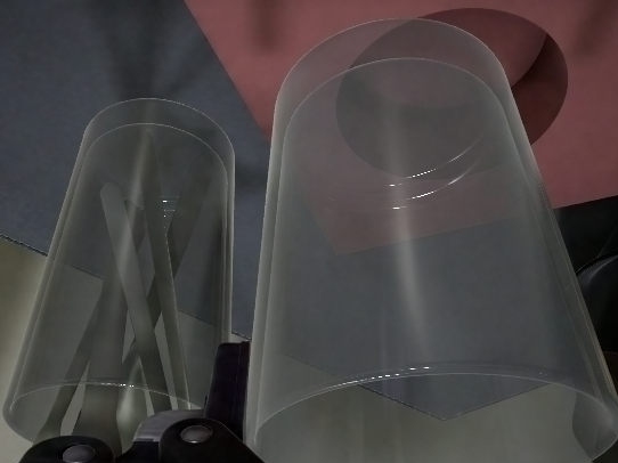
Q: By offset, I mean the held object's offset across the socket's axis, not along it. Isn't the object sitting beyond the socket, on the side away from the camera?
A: No
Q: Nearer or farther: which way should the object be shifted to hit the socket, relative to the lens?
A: Farther
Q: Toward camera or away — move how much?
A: 15.6 mm away from the camera.
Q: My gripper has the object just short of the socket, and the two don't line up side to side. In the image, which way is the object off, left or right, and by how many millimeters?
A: Left, 17.1 mm
